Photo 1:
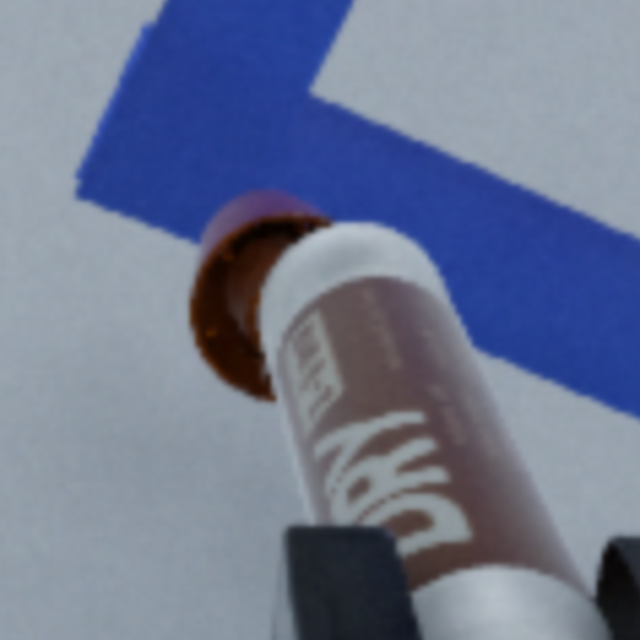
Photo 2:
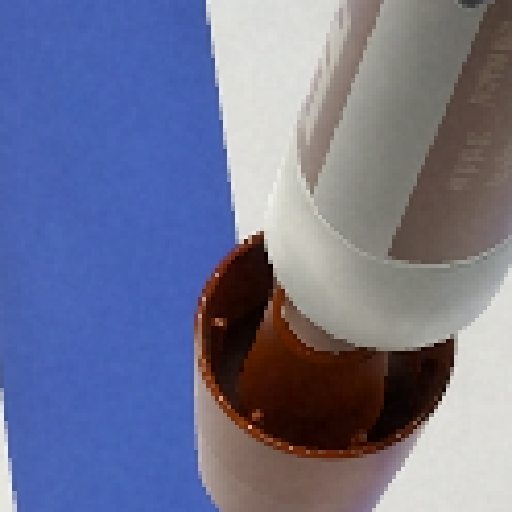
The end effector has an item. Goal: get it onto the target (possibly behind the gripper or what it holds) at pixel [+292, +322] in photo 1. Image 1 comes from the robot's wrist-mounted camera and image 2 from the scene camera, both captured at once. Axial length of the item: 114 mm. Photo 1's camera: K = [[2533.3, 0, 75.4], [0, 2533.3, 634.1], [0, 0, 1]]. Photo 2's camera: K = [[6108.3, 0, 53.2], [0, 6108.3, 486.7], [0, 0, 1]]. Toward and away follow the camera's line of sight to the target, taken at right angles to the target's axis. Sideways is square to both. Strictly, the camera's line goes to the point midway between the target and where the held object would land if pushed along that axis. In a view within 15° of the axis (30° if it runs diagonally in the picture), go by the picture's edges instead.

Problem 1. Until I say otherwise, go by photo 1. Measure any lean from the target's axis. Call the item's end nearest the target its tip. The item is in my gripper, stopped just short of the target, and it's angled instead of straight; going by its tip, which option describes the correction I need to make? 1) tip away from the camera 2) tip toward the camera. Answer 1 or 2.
1
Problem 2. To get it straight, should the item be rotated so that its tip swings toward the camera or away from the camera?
Away from the camera
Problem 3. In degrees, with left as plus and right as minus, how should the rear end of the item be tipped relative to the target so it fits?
-2°
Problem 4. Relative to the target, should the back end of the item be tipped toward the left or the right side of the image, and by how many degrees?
Toward the right side, 2 degrees
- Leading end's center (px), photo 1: (351, 312)
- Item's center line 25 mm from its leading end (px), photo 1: (383, 400)
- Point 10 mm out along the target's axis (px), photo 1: (302, 349)
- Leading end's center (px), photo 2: (387, 235)
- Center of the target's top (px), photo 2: (333, 307)
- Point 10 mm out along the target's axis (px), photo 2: (348, 250)
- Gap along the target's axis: 3 mm
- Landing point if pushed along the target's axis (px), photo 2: (381, 255)
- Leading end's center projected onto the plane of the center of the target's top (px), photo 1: (346, 303)
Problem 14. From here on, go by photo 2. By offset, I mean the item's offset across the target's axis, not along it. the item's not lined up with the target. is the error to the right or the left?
to the right
